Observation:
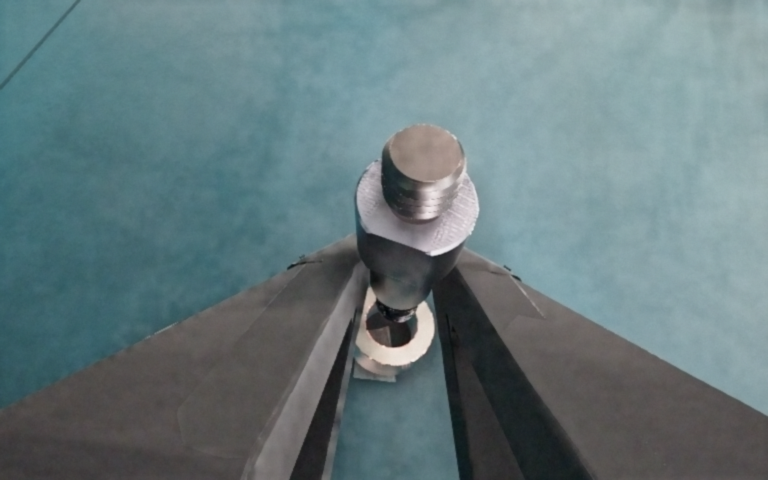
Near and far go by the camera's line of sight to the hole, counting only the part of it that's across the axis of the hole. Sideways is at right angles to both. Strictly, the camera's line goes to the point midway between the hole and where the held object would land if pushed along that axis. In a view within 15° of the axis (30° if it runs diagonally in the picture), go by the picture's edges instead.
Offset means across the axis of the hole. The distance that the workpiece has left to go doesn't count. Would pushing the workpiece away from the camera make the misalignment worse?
Yes
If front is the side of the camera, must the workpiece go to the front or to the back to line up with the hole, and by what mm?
To the front, 2.4 mm.
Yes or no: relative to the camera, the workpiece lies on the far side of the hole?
Yes
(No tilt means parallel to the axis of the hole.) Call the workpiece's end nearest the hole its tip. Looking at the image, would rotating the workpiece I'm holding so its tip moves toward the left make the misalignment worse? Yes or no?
No
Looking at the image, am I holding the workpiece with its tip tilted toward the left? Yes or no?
No
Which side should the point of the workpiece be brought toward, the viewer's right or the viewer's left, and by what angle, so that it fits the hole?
The viewer's left, 3°
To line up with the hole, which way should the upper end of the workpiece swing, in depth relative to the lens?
Away from the lens
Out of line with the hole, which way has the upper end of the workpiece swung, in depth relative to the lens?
Toward the lens
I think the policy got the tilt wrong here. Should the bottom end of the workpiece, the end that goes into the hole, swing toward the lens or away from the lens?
toward
